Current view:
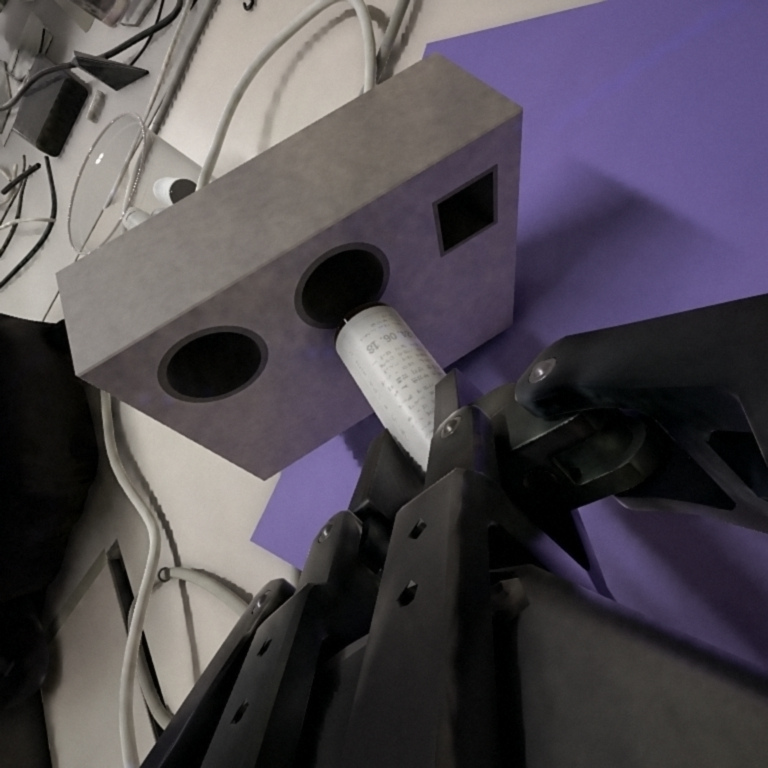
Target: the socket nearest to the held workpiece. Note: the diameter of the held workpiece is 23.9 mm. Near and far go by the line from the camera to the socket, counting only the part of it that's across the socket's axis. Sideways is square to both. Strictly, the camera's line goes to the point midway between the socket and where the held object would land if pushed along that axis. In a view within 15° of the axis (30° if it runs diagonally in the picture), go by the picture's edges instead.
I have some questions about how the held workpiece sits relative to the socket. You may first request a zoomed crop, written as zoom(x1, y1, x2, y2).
zoom(160, 150, 430, 420)
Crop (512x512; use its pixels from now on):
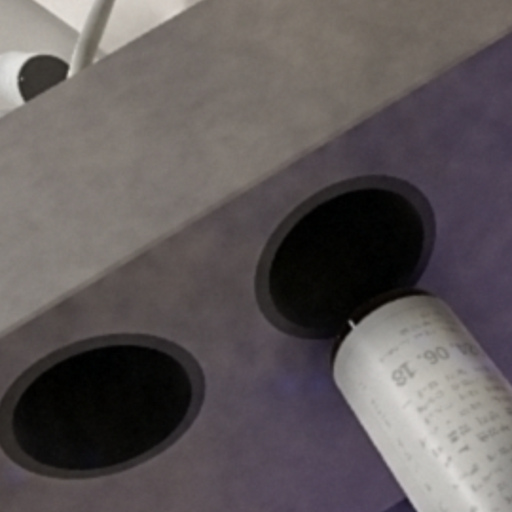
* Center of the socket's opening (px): (349, 263)
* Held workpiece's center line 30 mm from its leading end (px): (472, 457)
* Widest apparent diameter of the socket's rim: 172 px
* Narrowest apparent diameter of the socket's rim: 119 px
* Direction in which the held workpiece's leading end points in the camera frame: [-0.48, -0.71, 0.51]
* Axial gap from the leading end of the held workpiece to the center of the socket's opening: 5.2 mm
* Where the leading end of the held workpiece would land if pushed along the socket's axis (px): (372, 317)

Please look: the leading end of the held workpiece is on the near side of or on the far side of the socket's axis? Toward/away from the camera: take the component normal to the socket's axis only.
Far side

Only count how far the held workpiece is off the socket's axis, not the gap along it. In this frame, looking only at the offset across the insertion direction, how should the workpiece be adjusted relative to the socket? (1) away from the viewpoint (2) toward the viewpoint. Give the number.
2
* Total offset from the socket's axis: 15.1 mm
